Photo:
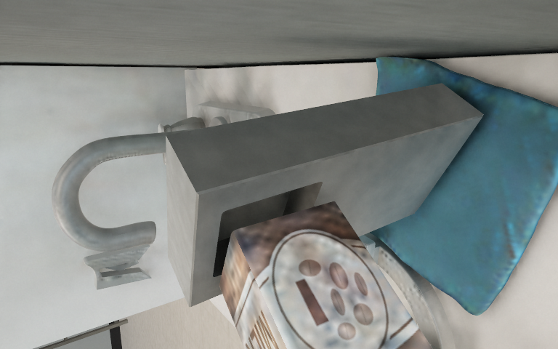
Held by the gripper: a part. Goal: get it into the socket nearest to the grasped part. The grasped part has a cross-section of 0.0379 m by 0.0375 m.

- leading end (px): (275, 245)
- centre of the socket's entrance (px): (266, 230)
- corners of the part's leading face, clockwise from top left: (231, 230), (336, 200), (306, 256), (218, 287)
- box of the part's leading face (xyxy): [218, 200, 336, 287]
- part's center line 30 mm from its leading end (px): (317, 327)
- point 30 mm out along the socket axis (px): (312, 303)
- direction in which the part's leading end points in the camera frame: [-0.43, -0.73, 0.52]
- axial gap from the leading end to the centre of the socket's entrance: 7 mm
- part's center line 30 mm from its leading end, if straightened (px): (323, 322)
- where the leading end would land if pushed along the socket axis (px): (266, 231)
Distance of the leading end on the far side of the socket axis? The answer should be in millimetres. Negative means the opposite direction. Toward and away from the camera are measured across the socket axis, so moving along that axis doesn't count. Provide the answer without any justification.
0
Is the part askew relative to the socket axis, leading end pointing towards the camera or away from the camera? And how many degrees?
towards, 2°
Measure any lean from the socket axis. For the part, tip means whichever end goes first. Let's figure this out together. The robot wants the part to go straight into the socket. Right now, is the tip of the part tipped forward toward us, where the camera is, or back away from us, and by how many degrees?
Forward toward us, 2 degrees.
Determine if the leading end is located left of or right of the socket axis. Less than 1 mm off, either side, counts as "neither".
neither
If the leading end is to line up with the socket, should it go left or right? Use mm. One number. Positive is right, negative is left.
0
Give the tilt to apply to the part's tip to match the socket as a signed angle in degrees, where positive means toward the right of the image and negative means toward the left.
-4°
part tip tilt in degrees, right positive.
4
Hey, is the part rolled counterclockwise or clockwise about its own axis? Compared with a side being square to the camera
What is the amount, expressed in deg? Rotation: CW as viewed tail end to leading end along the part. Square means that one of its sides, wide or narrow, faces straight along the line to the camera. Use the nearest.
clockwise, 25°
